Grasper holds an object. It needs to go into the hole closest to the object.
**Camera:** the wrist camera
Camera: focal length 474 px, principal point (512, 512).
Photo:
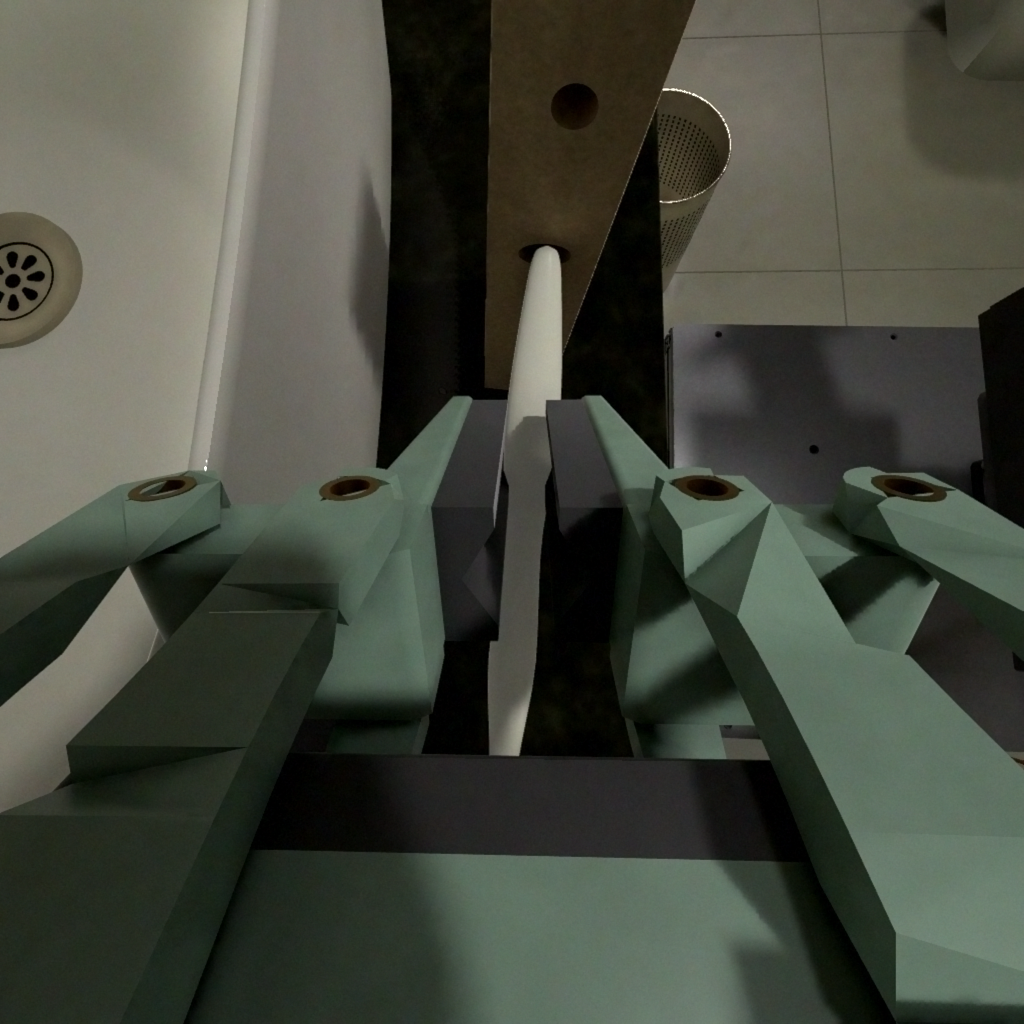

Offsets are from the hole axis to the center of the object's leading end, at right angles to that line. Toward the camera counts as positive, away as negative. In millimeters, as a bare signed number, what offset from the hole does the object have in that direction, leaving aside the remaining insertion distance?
5.7
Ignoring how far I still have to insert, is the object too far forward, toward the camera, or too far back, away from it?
It's too far forward.
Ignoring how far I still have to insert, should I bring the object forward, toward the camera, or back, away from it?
I should bring it back.
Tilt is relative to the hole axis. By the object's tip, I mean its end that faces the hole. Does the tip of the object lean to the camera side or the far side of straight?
It leans to the far side, by 4°.
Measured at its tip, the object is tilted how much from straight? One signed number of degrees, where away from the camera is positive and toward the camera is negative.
+4°
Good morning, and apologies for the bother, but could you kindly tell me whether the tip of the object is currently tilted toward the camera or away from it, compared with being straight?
Away
